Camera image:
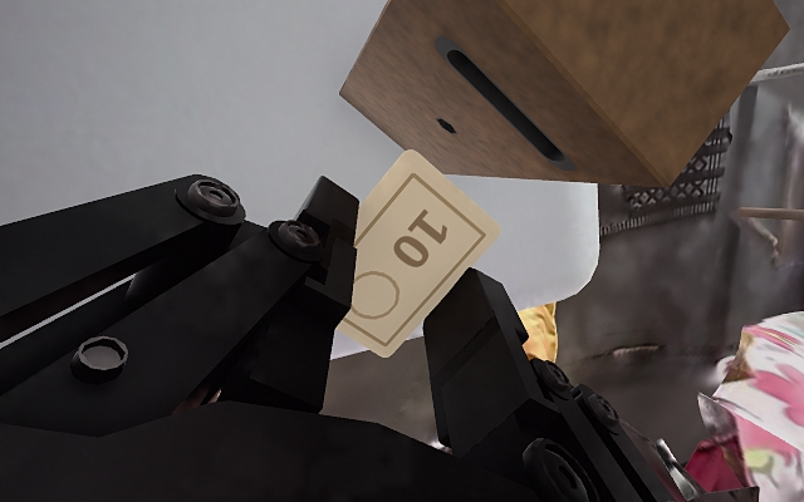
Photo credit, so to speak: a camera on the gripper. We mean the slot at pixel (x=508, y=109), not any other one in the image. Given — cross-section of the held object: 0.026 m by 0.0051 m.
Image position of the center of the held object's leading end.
(459, 188)
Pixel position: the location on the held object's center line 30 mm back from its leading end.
(362, 300)
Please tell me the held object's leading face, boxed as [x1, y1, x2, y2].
[408, 144, 507, 230]
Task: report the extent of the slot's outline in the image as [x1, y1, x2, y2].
[448, 50, 564, 161]
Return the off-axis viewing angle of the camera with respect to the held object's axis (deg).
87°
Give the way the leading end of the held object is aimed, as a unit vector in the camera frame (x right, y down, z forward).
[0.64, -0.75, -0.16]
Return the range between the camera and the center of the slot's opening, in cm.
7.2 cm
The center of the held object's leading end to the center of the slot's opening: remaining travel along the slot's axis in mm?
12.9 mm
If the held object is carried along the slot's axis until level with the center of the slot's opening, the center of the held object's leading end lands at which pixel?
(499, 135)
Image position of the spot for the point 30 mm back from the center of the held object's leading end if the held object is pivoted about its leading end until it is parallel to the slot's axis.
(367, 311)
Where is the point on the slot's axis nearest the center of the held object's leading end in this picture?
(460, 172)
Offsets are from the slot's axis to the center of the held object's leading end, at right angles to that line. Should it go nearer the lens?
Yes
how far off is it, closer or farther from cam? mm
farther, 12.1 mm
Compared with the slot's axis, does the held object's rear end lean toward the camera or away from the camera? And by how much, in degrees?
Away, 8°
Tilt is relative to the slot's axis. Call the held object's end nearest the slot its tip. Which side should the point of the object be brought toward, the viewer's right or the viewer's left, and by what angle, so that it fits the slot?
The viewer's left, 4°
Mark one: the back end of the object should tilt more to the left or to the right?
right
